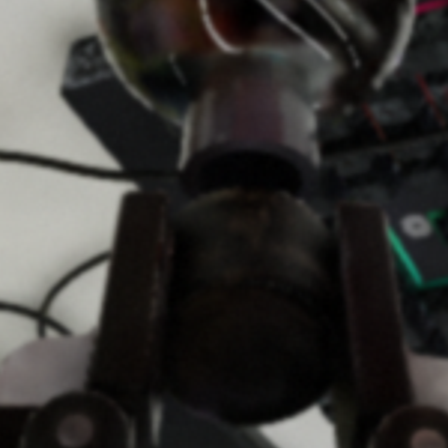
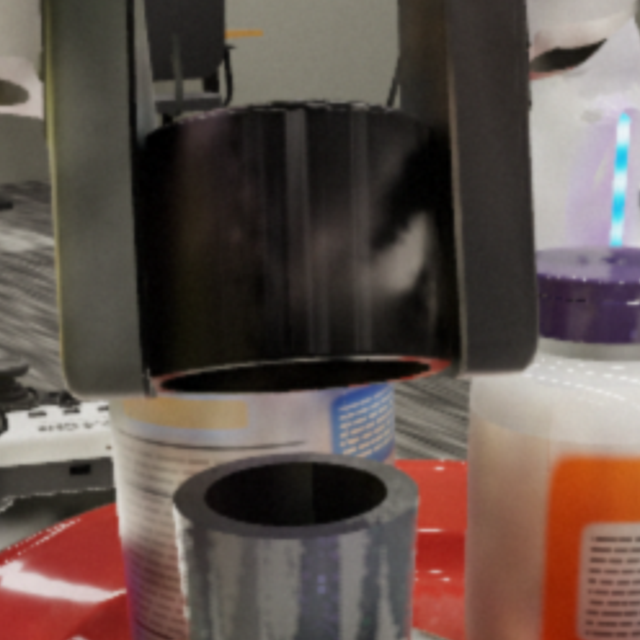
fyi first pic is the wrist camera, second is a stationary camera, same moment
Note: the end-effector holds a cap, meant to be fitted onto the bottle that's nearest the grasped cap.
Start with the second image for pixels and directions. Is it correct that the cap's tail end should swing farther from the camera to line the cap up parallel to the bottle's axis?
No
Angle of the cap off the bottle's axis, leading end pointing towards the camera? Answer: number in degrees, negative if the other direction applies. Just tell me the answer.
21
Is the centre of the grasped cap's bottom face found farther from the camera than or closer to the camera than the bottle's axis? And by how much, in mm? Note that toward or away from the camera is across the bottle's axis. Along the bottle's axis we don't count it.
3.5 mm closer
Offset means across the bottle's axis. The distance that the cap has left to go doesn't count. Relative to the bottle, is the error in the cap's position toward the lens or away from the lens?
Toward the lens
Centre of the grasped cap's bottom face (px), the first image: [247, 259]
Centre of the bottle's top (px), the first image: [249, 181]
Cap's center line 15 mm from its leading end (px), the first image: [246, 329]
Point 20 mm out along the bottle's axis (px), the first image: [246, 299]
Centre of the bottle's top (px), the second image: [295, 491]
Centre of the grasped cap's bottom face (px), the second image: [295, 378]
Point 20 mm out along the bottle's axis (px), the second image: [287, 273]
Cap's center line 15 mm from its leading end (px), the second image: [284, 204]
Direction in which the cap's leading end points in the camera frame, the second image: [0.06, 1.00, -0.03]
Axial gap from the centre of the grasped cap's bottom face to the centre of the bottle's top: 11.6 mm
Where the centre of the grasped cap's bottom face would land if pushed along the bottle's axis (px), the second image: [299, 505]
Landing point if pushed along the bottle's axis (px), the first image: [248, 193]
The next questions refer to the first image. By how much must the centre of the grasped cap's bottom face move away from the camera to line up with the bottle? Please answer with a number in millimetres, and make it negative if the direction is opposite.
-3.5
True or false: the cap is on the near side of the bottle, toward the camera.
False
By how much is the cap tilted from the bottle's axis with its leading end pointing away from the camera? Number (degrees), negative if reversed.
21
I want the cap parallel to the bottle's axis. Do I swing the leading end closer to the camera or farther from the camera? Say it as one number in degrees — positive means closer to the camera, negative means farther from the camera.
21
